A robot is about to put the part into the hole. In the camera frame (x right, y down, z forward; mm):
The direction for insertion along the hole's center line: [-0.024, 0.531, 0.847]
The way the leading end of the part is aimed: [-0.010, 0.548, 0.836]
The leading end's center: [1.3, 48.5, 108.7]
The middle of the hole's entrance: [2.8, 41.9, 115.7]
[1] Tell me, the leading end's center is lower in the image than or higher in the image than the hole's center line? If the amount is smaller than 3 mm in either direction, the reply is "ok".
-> Lower
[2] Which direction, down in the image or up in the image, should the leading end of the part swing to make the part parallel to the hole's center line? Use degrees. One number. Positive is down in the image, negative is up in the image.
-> -1
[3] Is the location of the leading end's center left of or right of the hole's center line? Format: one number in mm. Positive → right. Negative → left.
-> -2
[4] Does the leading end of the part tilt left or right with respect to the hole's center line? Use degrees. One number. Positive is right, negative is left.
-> 1
